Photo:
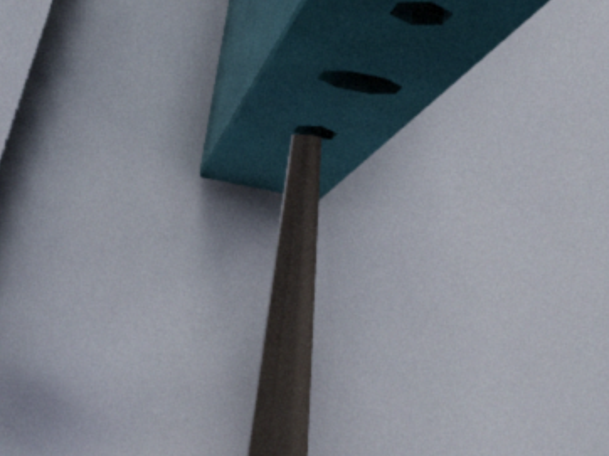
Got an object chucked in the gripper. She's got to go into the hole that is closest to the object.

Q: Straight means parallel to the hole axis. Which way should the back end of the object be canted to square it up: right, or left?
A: It should be canted left.
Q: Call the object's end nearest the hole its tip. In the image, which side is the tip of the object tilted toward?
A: Left
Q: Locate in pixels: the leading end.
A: (306, 136)
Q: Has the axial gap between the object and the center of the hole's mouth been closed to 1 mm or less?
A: no
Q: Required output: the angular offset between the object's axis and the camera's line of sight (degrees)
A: 86 degrees
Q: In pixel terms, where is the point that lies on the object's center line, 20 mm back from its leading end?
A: (283, 388)
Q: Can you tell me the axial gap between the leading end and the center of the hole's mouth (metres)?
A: 0.006 m
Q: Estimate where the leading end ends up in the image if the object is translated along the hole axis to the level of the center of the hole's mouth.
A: (317, 61)
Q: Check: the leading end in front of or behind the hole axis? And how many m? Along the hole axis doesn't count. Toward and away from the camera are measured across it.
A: in front, 0.004 m
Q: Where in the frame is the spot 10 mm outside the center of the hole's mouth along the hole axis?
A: (344, 196)
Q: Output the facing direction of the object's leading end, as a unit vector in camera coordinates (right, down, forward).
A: [0.10, -0.99, 0.08]
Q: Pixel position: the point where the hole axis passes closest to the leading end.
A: (349, 155)
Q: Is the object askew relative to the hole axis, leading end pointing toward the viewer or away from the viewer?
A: toward
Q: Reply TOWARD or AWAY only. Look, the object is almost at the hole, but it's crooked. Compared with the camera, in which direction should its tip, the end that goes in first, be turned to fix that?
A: AWAY
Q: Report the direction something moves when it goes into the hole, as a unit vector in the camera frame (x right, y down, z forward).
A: [0.18, -0.94, 0.28]
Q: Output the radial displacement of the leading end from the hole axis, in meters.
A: 0.005 m
